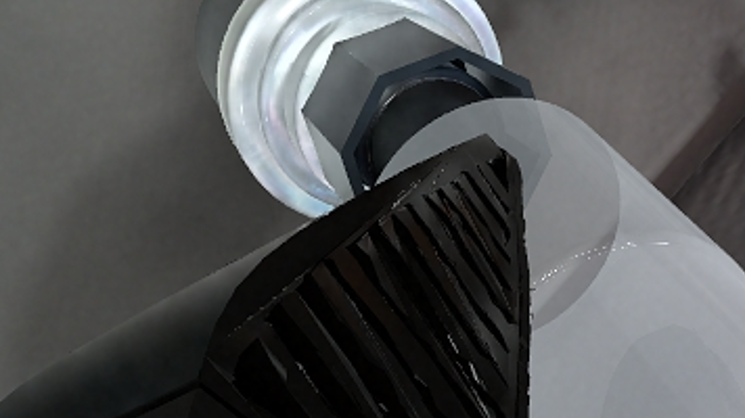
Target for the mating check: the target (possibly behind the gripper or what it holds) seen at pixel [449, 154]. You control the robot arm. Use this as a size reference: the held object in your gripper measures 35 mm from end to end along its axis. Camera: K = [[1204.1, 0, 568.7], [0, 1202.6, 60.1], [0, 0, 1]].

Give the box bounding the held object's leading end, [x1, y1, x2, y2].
[362, 97, 620, 346]
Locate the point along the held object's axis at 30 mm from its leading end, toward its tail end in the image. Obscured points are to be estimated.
(597, 362)
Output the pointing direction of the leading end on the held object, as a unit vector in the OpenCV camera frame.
[-0.37, -0.31, 0.88]
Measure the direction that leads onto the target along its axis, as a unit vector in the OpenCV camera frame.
[-0.38, -0.17, 0.91]
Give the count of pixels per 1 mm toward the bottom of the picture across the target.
8.2
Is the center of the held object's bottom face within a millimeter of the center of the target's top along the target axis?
No
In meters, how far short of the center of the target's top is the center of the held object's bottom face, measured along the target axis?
0.0062 m
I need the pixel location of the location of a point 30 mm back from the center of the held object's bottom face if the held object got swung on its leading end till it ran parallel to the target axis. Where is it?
(602, 320)
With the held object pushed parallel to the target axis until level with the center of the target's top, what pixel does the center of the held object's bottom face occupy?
(478, 210)
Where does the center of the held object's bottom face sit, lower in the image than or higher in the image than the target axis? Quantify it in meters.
Lower, 0.0073 m
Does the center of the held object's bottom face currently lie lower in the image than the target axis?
Yes
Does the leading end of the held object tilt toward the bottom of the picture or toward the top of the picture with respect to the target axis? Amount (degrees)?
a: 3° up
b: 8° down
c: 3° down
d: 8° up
d
